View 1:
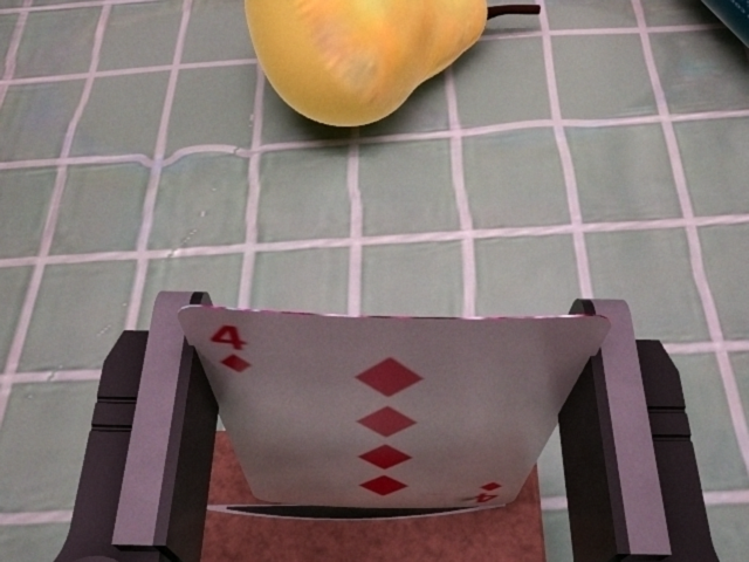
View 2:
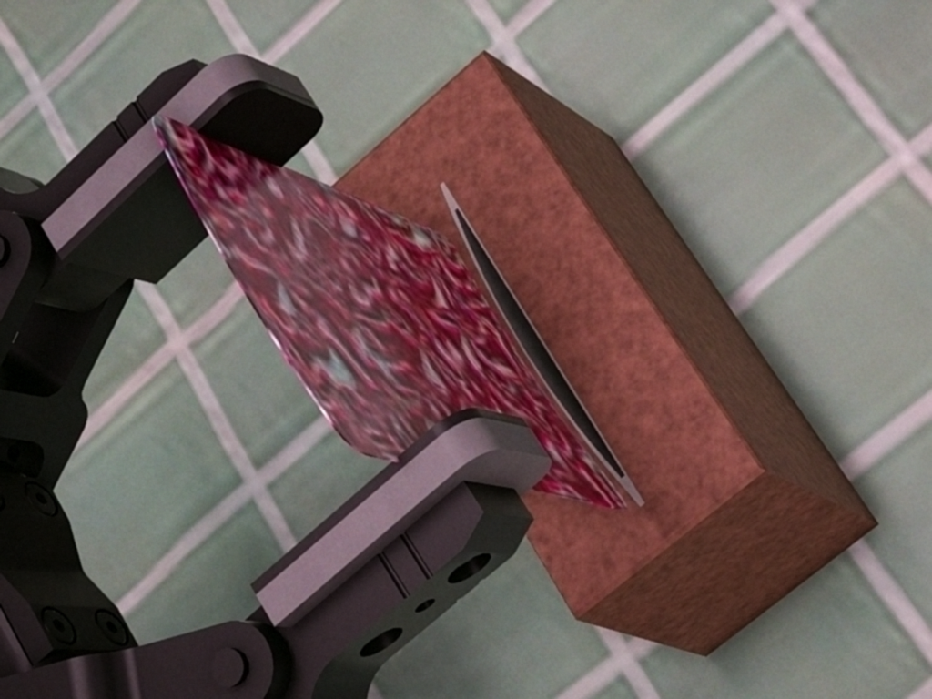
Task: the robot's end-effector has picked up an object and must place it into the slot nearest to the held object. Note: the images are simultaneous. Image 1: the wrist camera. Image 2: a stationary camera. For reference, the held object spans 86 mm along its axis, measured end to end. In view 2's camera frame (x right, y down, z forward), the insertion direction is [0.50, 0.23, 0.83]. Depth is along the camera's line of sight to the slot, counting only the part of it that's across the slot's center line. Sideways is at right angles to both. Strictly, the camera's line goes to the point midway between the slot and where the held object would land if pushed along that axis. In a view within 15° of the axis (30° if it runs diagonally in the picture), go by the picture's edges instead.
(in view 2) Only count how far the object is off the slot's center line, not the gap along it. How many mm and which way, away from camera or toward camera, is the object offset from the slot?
7 mm toward the camera.
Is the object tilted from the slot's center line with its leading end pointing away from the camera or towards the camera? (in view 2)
Away
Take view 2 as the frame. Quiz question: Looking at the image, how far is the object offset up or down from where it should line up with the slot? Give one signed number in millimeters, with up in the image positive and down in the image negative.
-4 mm
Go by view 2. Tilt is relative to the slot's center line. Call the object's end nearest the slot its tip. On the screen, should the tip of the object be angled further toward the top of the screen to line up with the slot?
No
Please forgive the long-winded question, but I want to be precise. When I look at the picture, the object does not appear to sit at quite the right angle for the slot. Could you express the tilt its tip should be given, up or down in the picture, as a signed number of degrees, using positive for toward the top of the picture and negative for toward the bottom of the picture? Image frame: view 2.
-3°
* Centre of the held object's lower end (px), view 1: (383, 504)
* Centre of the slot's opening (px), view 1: (350, 511)
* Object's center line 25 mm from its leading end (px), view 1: (385, 468)
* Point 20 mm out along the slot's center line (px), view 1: (338, 485)
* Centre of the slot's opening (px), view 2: (530, 342)
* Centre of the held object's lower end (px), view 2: (535, 372)
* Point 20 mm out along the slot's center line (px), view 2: (469, 312)
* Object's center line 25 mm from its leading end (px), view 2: (463, 349)
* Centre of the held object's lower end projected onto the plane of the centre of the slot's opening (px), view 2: (553, 381)
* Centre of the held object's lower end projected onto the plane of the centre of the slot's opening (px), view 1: (386, 512)
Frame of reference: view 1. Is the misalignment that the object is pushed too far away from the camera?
No
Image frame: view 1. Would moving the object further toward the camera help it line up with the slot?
No
